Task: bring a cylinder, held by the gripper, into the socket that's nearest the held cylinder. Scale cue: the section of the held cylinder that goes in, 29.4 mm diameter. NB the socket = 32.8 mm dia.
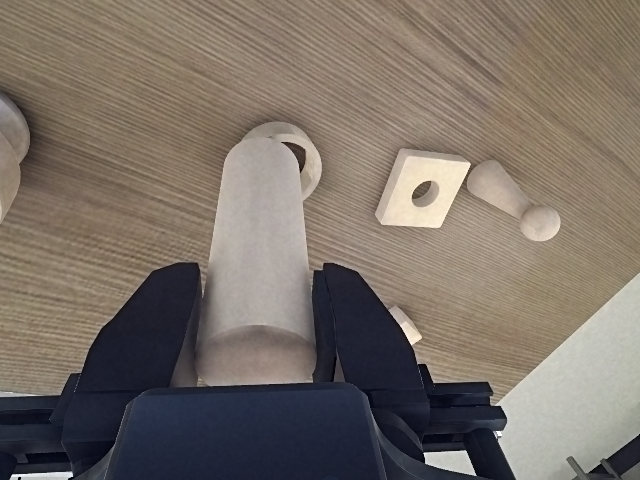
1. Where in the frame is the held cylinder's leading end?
(261, 170)

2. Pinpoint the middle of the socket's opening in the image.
(281, 174)

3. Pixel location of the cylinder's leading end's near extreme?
(246, 138)

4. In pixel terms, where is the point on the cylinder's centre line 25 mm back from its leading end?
(260, 207)

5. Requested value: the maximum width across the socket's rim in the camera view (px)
67

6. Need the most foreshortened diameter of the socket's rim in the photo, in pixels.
59

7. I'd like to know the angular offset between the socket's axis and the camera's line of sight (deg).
31

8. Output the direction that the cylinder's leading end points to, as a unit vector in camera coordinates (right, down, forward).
[-0.08, -0.64, 0.76]

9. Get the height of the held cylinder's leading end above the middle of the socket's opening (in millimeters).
32

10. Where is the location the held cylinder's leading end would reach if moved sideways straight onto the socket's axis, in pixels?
(299, 208)

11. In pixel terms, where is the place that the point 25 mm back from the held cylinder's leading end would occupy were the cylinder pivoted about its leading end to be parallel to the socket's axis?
(275, 202)

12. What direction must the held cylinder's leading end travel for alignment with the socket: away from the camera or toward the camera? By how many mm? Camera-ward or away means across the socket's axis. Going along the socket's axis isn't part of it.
25 mm away

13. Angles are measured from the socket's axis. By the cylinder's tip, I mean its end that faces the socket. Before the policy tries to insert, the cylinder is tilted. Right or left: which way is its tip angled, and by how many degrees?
Right, 13 degrees

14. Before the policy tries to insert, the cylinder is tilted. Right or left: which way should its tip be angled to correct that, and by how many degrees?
Left, 13 degrees

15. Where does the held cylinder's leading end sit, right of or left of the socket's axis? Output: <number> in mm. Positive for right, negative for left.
-7

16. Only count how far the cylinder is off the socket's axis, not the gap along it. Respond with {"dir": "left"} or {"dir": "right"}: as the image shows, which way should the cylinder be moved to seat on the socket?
{"dir": "right"}
